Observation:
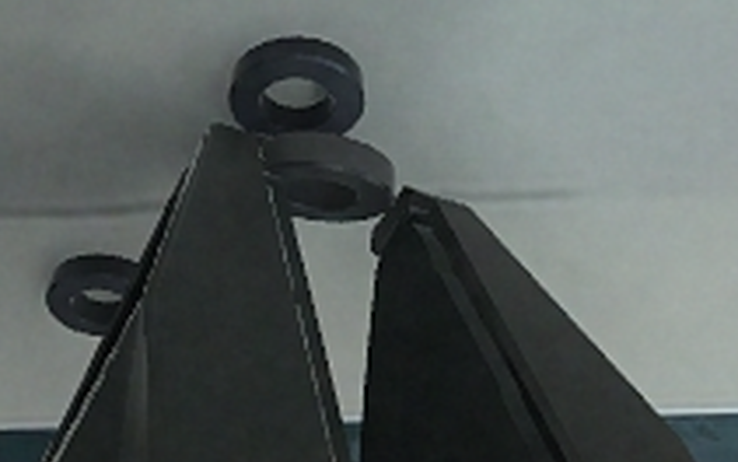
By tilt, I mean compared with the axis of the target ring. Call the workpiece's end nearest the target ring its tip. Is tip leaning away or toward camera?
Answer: toward

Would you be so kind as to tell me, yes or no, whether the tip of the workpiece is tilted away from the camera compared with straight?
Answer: No

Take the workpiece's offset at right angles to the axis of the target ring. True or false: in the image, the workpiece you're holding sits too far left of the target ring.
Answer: False

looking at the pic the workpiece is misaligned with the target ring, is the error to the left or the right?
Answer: to the right

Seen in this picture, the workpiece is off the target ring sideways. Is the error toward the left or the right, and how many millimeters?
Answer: Toward the right, 1.7 mm

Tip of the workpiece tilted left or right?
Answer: Right
